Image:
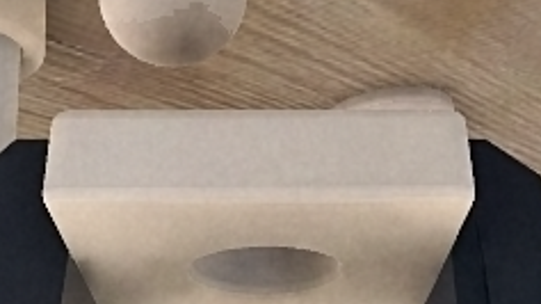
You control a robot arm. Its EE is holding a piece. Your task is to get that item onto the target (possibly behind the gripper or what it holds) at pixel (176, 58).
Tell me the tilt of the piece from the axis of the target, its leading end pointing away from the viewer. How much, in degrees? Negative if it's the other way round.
+5
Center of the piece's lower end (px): [261, 190]
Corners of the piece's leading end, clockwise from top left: [50, 105], [468, 102], [412, 250], [111, 254]
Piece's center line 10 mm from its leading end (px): [261, 270]
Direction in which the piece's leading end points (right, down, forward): [-0.02, -0.83, 0.55]
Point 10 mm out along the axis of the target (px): [180, 129]
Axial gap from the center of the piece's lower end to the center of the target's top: 18.8 mm
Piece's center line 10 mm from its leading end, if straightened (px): [269, 272]
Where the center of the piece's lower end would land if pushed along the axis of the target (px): [248, 53]
